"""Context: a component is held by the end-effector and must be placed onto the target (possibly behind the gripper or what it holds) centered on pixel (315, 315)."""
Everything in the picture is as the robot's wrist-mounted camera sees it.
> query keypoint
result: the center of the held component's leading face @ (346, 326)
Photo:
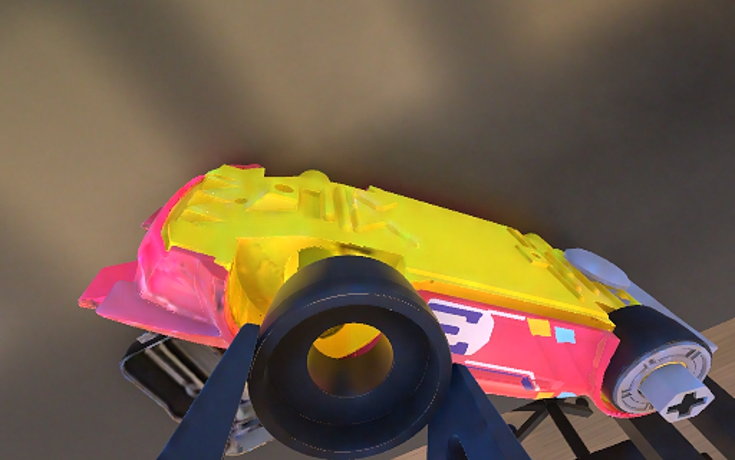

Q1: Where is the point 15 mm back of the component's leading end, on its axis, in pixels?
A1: (350, 360)

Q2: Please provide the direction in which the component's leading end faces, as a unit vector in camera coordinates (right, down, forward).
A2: [-0.13, -0.32, 0.94]

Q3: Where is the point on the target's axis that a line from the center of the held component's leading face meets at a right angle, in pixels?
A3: (315, 329)

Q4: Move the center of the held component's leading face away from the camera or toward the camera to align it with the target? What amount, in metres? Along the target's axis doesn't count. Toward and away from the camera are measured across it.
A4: 0.000 m

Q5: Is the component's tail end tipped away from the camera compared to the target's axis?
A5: No

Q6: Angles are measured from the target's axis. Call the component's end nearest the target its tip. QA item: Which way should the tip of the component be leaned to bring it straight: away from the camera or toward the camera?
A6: The tip should be leaned 9° toward the camera.
